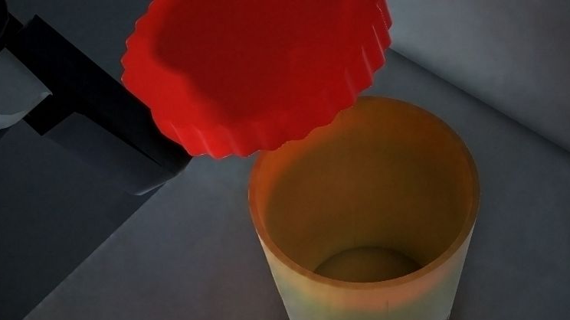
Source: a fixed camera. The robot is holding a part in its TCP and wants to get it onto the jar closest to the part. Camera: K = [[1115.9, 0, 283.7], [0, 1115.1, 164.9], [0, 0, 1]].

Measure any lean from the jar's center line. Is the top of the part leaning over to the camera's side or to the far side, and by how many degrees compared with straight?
To the far side, 9 degrees.

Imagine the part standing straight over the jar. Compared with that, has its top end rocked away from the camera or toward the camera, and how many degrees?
Away from the camera, 9 degrees.

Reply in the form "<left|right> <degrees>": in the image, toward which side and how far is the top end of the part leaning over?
left 13

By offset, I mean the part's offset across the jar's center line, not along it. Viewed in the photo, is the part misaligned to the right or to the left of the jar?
Left

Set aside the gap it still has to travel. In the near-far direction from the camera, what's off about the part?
It's too far from the camera.

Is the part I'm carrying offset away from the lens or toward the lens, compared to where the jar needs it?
It's offset away from the lens.

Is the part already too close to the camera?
No
